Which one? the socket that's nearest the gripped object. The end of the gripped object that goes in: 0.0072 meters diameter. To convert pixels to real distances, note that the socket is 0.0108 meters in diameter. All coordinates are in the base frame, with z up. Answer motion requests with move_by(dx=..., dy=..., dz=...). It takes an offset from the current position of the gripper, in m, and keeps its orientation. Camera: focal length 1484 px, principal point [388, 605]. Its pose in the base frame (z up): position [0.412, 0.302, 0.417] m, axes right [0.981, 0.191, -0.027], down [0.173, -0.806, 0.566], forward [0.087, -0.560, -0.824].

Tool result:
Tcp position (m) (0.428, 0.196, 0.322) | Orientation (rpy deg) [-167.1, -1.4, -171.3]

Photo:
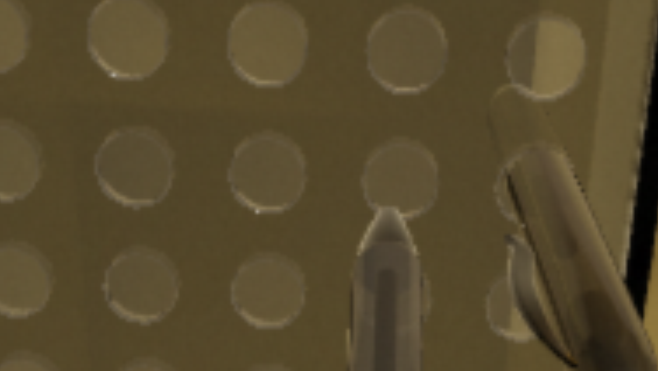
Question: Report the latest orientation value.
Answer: [-167.1, -1.4, -171.3]

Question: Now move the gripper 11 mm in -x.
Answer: move_by(dx=-0.011, dy=0.000, dz=0.000)

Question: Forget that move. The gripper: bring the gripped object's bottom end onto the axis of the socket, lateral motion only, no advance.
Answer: move_by(dx=0.001, dy=0.004, dz=0.000)
